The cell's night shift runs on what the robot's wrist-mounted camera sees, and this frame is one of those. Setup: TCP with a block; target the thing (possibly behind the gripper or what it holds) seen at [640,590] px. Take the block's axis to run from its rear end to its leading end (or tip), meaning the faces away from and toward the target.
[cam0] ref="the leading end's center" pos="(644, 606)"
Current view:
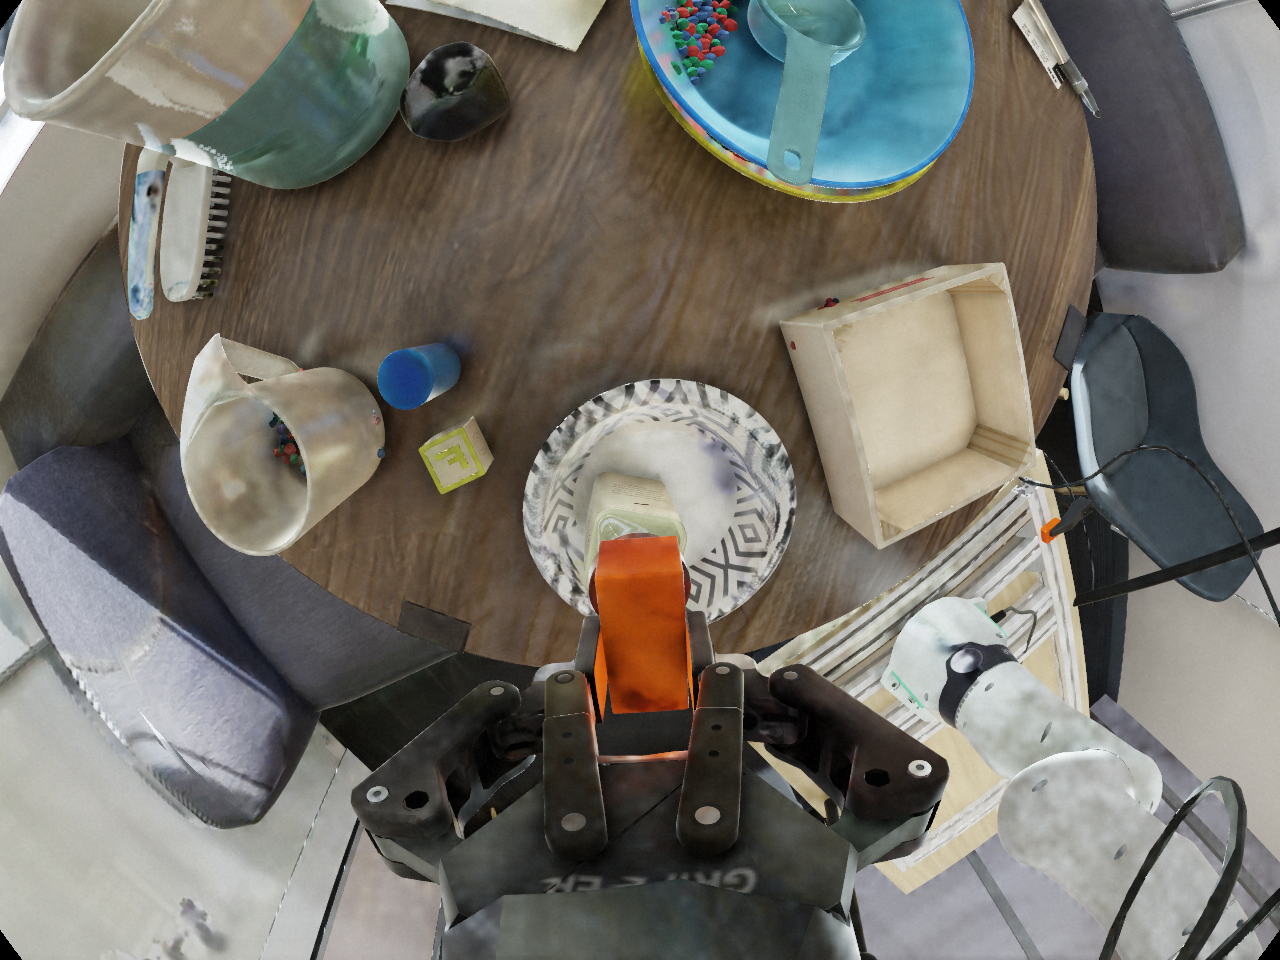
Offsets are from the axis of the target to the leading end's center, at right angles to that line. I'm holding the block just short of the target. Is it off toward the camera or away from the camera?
It's off toward the camera.

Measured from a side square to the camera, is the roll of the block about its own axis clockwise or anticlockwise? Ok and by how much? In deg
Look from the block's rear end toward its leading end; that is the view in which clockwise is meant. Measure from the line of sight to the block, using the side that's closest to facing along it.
anticlockwise, 3°

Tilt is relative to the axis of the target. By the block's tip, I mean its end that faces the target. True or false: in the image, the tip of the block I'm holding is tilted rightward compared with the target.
True

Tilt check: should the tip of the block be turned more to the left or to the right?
left

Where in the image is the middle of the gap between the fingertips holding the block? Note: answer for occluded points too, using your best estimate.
(645, 638)

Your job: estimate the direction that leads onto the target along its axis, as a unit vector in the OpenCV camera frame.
[-0.10, -0.29, 0.95]

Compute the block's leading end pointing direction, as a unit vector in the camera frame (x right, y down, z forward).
[-0.01, -0.31, 0.95]

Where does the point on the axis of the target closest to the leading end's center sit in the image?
(645, 613)

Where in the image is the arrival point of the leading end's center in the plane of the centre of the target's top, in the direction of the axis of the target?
(639, 584)
